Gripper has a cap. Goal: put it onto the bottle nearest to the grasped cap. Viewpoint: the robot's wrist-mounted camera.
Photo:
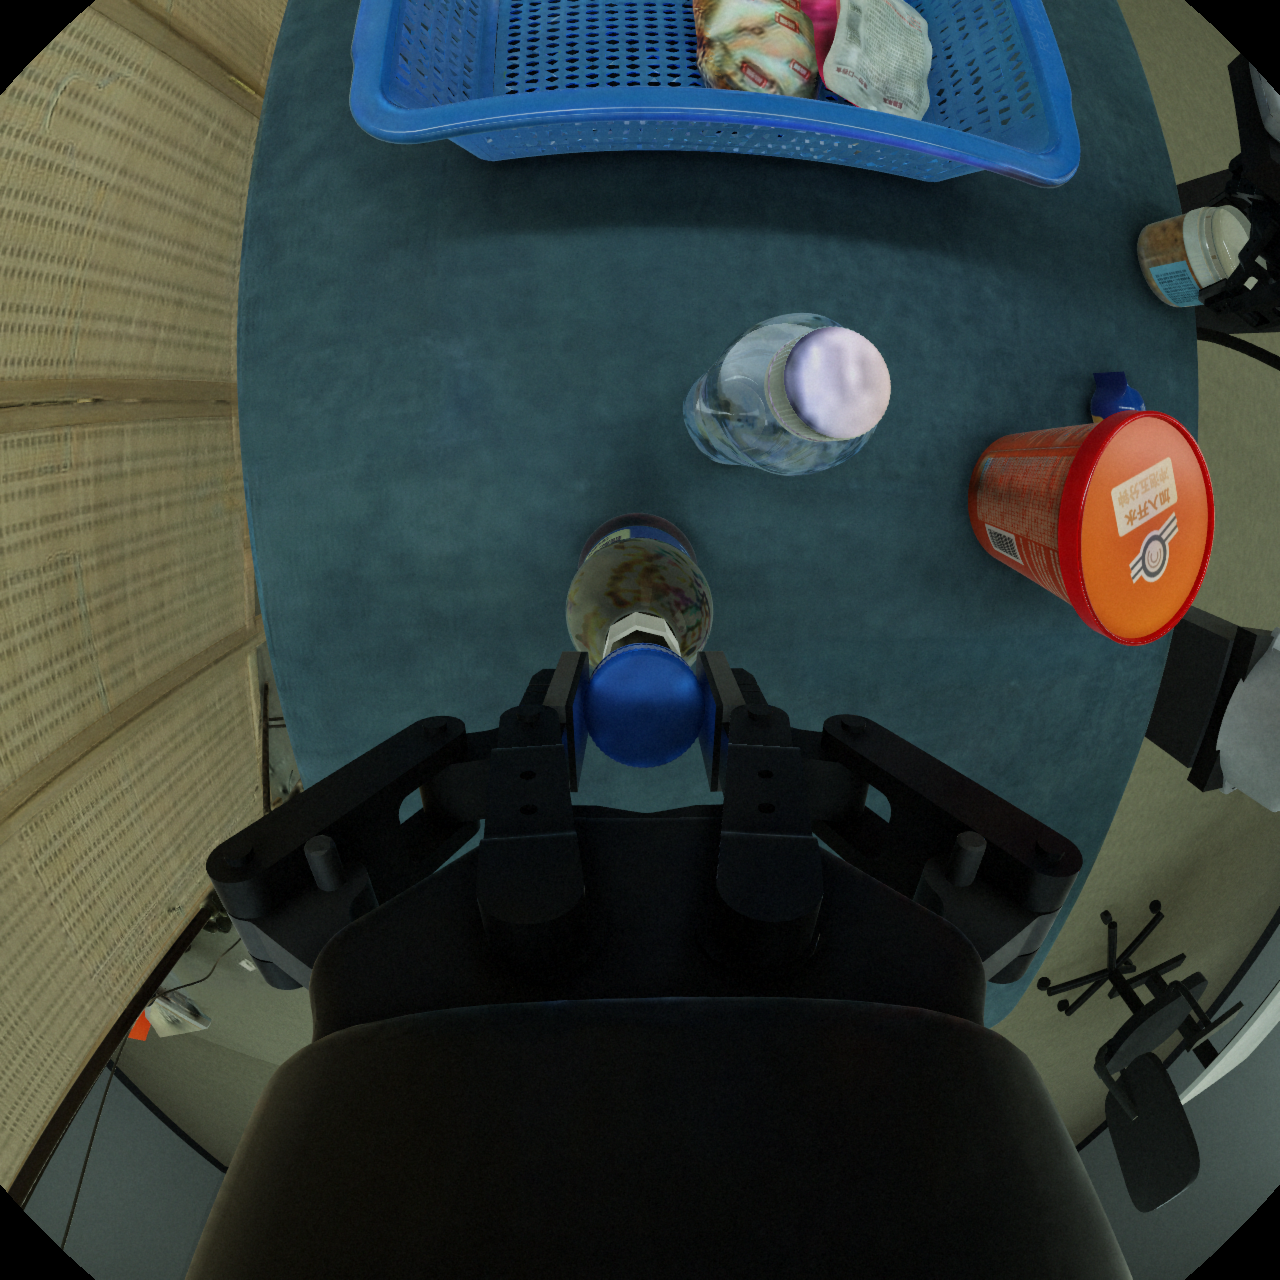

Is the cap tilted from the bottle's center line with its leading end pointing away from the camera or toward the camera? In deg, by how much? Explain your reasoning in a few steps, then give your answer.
Leading end at (642, 699)
10 mm back along its center line: (643, 705)
If it were straight, that would be at (643, 715)
The difference has a component of 10.1 px toward the camera
At about 3.55 px/mm, that's 10.1 / 3.55 = 2.8 mm
Its rear end leans asin(2.8 / 10) = 16° that way, so its leading end points away from the camera
Answer: Away, 16 degrees
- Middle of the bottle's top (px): (641, 663)
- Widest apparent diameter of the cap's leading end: 113 px
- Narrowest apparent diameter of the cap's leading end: 111 px
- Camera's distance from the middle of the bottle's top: 18.2 cm
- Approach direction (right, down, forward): [-0.01, -0.32, 0.95]
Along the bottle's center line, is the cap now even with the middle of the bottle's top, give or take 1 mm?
No
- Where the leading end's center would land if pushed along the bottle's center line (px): (641, 663)
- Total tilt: 17 degrees
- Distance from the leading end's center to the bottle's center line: 0.2 mm
